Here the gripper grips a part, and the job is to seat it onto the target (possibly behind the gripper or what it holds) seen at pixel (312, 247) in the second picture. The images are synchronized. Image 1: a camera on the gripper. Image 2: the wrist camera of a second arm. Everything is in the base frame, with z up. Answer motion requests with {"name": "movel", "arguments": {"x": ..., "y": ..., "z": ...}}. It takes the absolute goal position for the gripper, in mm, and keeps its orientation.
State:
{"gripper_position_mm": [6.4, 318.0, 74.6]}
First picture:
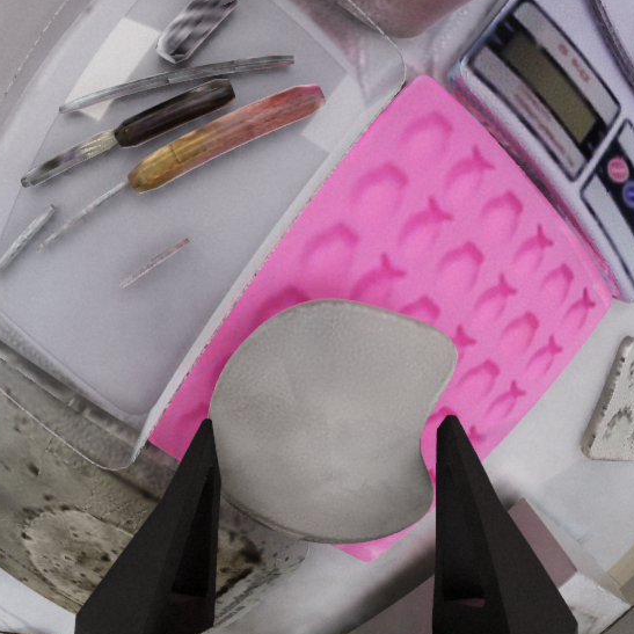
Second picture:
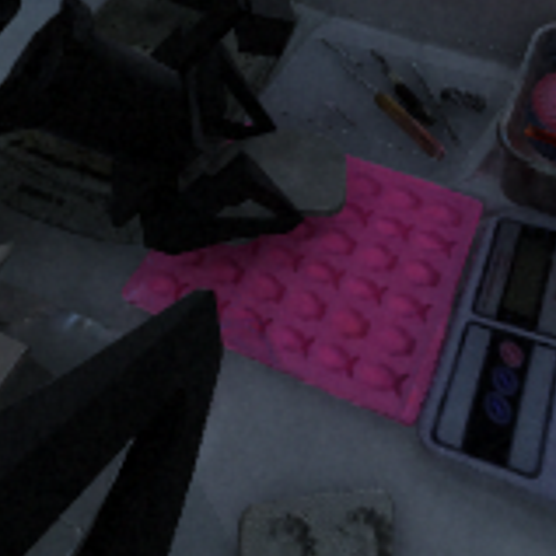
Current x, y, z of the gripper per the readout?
[6.4, 318.0, 74.6]
